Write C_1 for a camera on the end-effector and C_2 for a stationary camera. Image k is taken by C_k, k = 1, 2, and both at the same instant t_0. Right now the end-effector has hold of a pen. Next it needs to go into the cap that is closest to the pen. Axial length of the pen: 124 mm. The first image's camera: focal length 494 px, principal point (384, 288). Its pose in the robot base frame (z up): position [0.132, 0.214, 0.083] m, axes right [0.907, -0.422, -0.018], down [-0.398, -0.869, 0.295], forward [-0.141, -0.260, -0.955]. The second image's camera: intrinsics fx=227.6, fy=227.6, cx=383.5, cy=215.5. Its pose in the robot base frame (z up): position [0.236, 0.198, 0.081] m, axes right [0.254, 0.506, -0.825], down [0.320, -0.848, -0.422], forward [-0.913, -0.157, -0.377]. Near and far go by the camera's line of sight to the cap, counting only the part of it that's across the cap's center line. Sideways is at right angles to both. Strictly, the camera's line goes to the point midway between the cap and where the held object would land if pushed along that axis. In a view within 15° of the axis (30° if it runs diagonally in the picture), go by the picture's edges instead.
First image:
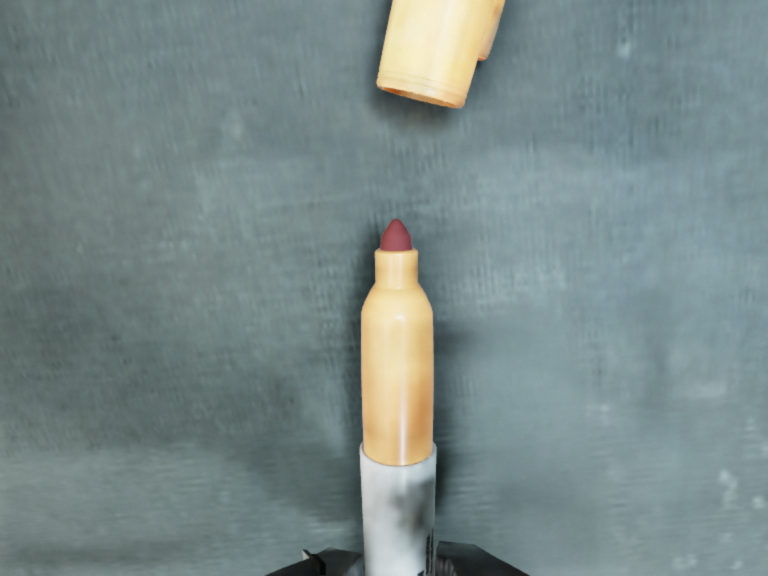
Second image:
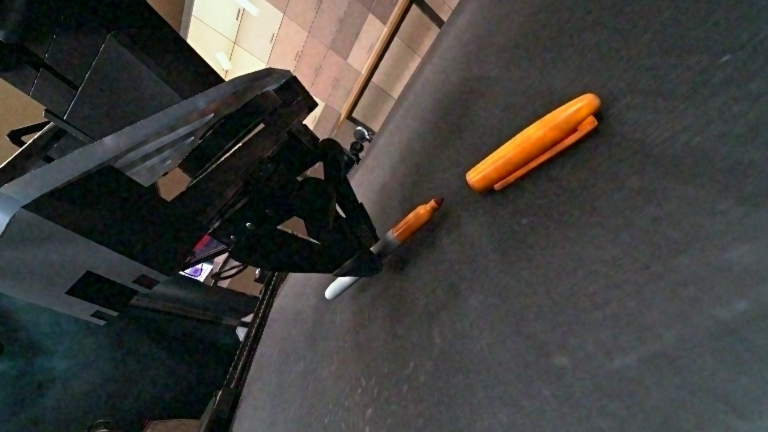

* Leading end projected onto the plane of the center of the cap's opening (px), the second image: (468, 179)
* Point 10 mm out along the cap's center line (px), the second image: (459, 193)
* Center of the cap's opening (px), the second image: (474, 183)
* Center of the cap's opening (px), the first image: (419, 97)
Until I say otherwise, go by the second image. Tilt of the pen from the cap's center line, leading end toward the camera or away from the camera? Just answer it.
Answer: Away
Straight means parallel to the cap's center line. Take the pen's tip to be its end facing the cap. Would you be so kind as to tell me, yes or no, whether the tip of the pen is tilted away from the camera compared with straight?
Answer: Yes
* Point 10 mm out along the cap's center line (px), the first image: (402, 166)
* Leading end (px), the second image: (443, 197)
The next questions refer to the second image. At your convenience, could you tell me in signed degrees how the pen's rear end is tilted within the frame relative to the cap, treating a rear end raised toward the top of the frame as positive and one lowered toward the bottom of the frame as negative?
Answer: -4.8°
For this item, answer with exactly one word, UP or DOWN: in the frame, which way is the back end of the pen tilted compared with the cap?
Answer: DOWN
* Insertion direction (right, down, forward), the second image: [0.55, -0.47, -0.69]
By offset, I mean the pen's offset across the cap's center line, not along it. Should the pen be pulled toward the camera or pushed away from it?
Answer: pushed
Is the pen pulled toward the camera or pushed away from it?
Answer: pulled
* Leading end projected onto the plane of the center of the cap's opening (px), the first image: (426, 96)
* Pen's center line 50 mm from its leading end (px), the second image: (385, 246)
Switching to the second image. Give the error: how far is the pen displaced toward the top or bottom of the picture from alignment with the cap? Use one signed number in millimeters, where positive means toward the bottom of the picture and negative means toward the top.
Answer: -3.3 mm
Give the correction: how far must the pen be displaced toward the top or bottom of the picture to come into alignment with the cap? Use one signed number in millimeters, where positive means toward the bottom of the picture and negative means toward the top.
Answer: +3.3 mm
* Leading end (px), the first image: (396, 218)
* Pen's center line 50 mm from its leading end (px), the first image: (398, 517)
